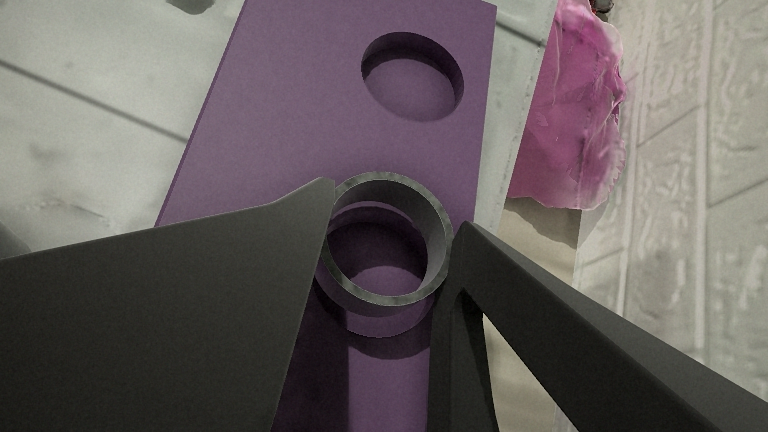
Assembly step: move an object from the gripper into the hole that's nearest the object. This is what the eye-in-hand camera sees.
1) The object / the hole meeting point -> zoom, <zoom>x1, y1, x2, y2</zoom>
<zoom>220, 90, 510, 380</zoom>
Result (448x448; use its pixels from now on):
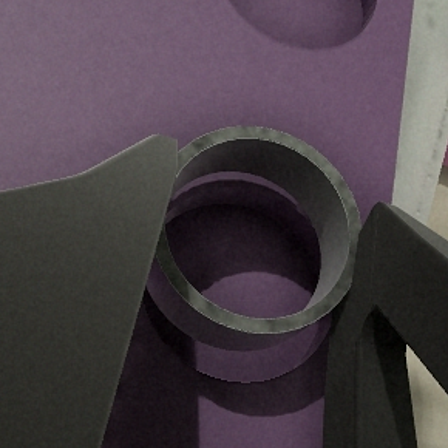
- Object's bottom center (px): (238, 251)
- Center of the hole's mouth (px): (241, 280)
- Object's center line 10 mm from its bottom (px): (257, 227)
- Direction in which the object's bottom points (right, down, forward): [-0.25, 0.37, 0.89]
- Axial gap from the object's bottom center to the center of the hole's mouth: 0.003 m
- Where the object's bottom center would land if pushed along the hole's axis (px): (233, 258)
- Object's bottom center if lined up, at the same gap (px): (247, 274)
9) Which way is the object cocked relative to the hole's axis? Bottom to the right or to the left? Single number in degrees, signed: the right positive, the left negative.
0
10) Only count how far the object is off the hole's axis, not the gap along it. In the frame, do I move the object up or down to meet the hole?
down
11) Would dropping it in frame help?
Yes
